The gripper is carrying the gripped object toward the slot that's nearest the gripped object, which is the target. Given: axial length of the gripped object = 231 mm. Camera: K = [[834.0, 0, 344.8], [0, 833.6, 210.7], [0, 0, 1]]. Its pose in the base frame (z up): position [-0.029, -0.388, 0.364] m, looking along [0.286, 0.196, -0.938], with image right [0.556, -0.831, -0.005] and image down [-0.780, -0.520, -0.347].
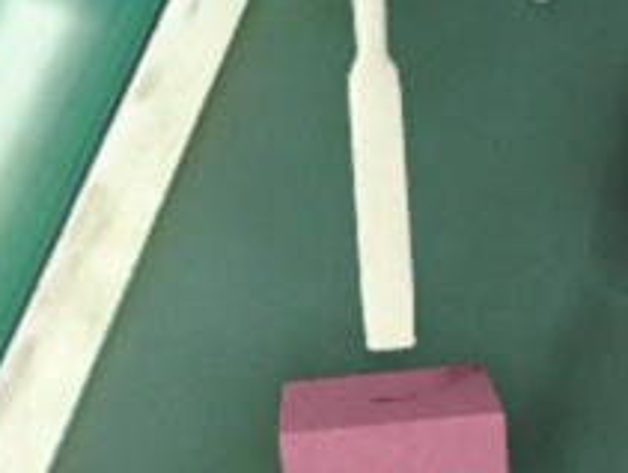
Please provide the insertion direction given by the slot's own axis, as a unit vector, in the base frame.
[-0.63, -0.53, -0.56]
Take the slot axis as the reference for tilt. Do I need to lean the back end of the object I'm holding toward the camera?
Yes.
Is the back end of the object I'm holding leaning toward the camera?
No.
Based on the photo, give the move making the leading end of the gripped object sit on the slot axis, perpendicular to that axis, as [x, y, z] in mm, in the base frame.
[0.9, 1.6, -2.5]
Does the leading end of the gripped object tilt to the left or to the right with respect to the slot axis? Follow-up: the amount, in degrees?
Left, 1°
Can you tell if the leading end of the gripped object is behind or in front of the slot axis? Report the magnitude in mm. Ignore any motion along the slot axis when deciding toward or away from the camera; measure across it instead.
Can't tell exactly from this view: probably between 8.0 mm in front and 2.0 mm behind. I'd look again from closer, or from another side.
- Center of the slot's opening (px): [393, 399]
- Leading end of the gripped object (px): [391, 348]
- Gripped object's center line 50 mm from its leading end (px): [381, 210]
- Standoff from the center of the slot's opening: 21.0 mm
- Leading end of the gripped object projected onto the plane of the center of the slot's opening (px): [395, 403]
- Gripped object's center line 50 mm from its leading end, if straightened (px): [379, 211]
